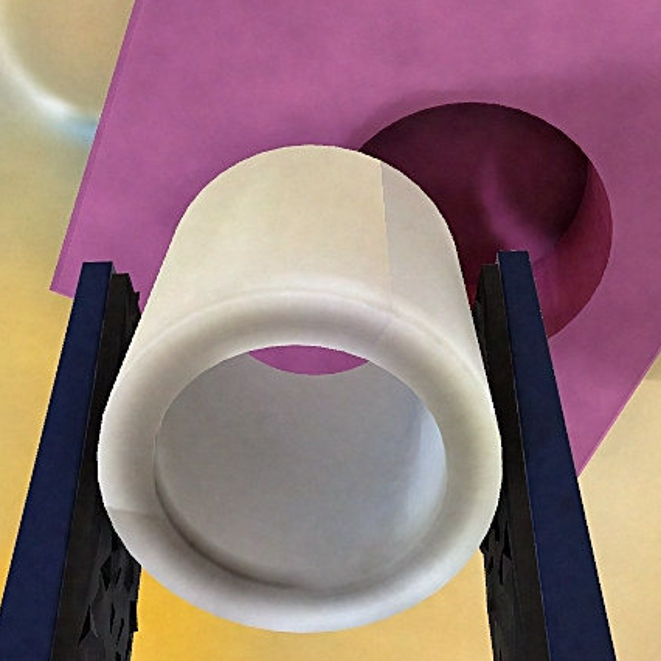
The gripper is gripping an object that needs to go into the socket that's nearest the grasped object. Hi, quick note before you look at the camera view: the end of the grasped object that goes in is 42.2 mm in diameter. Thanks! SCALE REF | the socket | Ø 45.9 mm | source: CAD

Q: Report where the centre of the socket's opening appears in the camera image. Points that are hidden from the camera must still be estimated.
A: [465, 240]
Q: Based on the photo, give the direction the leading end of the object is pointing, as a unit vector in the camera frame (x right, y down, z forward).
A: [0.02, -0.43, 0.90]
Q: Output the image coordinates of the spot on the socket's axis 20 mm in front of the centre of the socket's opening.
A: [470, 299]
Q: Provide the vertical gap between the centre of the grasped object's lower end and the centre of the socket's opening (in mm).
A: 20.4 mm
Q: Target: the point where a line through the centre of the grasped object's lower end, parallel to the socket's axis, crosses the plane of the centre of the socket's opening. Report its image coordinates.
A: [325, 225]
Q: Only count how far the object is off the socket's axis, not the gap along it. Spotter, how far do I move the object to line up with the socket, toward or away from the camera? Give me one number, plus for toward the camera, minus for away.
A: -1.3 mm
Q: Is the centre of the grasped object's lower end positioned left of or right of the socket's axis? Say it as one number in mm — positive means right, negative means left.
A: -22.7
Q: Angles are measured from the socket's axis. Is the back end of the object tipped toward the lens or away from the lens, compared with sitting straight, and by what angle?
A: Toward the lens, 3°
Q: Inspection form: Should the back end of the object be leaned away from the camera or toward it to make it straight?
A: The back end should be leaned 3° away from the camera.
